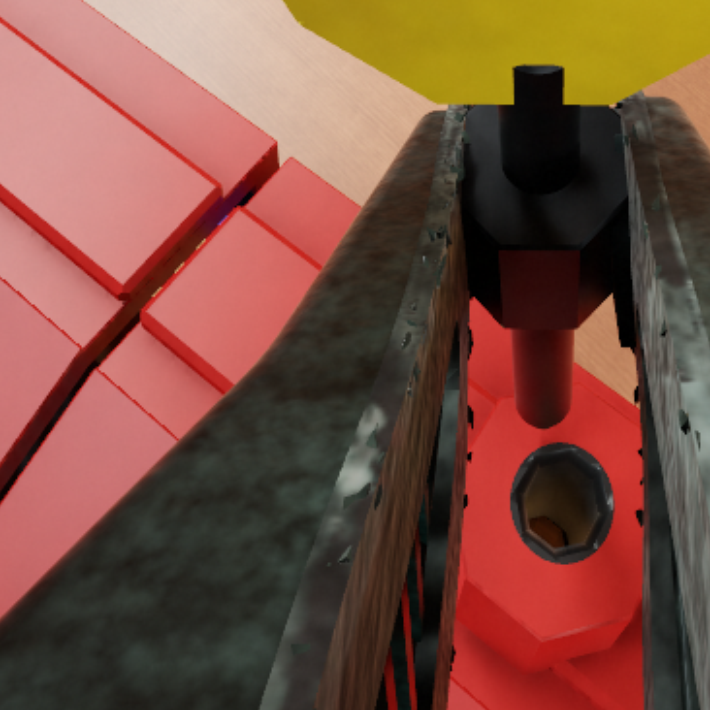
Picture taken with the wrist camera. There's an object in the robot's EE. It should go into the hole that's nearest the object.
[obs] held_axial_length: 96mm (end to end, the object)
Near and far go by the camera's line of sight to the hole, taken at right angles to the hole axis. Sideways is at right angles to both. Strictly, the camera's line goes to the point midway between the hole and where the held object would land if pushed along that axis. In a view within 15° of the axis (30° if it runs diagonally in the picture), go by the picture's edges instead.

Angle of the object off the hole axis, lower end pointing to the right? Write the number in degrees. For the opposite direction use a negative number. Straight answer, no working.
7

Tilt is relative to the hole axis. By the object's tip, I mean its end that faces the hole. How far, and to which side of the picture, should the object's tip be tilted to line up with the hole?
7° to the left

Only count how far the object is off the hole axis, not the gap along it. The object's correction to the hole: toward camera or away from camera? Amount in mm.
Toward camera, 5.5 mm.

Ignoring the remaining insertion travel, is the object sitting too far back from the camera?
Yes.

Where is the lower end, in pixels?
x=543, y=417

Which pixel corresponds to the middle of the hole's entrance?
x=562, y=501

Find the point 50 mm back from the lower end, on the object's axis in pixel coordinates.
x=540, y=183

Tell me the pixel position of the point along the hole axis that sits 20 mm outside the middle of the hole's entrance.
x=590, y=437

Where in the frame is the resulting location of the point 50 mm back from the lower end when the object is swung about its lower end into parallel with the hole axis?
x=620, y=194

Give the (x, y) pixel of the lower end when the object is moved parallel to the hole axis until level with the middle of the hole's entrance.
x=540, y=426

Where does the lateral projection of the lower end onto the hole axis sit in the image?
x=565, y=493

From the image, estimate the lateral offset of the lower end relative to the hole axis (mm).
7.4 mm
